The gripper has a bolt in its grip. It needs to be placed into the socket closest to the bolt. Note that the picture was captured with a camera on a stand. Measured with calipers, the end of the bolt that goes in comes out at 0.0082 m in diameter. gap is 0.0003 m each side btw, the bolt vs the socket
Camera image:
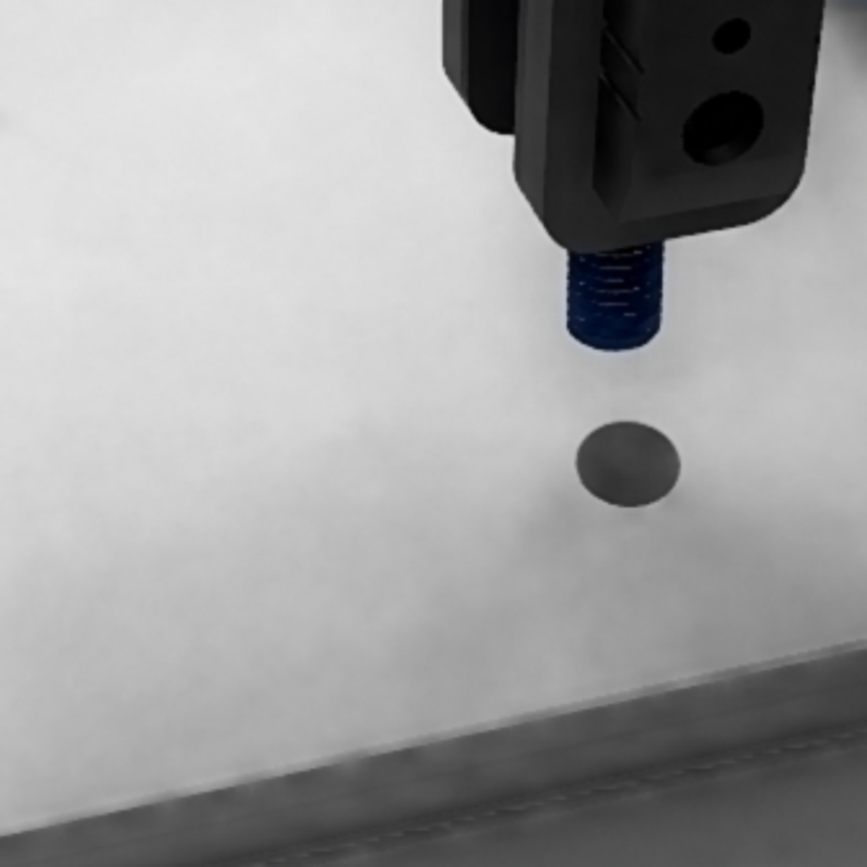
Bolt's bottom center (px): (613, 326)
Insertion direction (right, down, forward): [0.13, 0.69, 0.71]

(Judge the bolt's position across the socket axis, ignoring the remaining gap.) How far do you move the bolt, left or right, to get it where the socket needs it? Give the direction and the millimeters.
1.5 mm right

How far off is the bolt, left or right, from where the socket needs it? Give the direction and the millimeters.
1.5 mm left

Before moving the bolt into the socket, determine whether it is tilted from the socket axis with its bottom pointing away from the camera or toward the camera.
Toward

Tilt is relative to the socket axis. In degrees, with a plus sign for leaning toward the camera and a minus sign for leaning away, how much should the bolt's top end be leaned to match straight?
+13°

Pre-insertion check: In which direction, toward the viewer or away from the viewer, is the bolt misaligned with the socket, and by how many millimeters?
Away from the viewer, 6.8 mm

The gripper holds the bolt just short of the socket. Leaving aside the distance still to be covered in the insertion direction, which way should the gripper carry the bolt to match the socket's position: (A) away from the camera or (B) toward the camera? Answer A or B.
B
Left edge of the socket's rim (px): (576, 460)
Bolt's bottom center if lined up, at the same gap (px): (629, 388)
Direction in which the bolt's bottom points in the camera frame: [0.08, 0.84, 0.54]
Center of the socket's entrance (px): (627, 463)
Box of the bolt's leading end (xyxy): [566, 297, 661, 355]
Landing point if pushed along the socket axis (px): (612, 401)
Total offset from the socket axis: 6.9 mm
